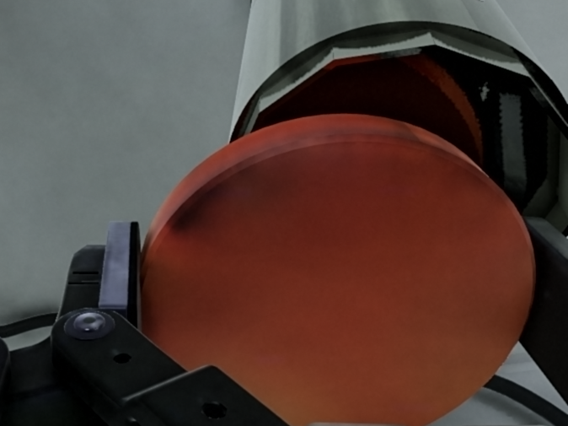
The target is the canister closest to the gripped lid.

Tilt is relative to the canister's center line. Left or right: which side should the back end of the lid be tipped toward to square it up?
Left
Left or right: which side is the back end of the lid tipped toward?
Right
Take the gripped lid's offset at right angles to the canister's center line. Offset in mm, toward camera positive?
-9.7 mm
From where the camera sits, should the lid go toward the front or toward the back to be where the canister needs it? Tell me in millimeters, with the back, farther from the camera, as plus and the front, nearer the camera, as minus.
-9.7 mm
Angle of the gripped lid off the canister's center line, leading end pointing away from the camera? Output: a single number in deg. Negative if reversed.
1
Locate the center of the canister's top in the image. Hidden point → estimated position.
[397, 202]
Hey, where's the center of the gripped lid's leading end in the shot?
[321, 282]
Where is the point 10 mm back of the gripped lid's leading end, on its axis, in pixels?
[332, 313]
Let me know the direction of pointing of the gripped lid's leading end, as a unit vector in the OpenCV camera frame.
[0.01, -0.46, 0.89]
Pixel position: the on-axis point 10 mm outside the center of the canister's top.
[402, 230]
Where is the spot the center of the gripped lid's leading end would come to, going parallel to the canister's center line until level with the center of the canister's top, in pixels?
[319, 246]
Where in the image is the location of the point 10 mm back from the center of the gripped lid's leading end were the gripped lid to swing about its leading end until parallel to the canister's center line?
[322, 315]
